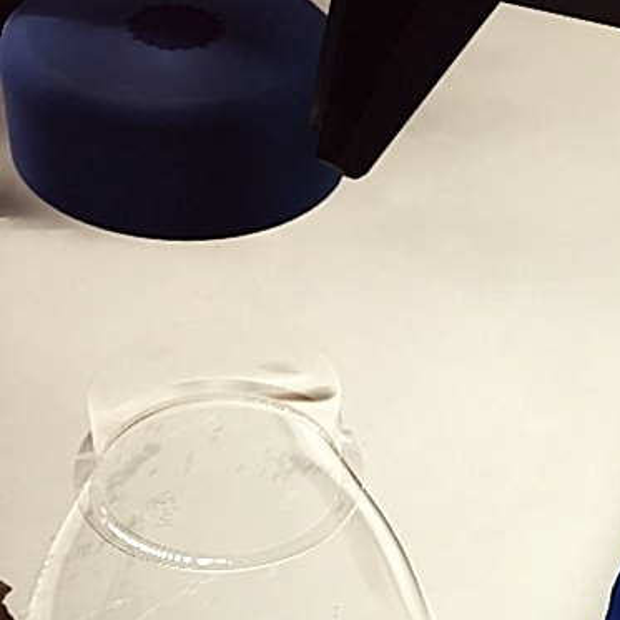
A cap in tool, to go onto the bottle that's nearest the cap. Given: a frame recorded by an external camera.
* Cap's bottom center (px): (183, 151)
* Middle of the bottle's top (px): (221, 465)
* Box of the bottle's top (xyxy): [73, 377, 364, 564]
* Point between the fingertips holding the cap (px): (160, 142)
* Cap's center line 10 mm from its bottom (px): (178, 56)
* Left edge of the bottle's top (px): (71, 473)
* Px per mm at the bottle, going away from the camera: 5.7
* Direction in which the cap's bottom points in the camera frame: [-0.13, 0.70, 0.70]
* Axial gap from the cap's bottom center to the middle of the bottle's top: 41.0 mm
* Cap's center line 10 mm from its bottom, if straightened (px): (176, 55)
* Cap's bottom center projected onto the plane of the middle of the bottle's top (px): (207, 471)
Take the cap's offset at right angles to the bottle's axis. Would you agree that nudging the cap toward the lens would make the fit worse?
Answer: Yes
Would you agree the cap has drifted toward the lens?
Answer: Yes
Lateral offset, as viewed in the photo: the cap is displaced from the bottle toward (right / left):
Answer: Left
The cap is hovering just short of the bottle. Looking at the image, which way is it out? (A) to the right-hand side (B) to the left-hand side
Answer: B
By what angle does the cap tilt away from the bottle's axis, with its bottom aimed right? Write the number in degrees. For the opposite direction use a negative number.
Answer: -1
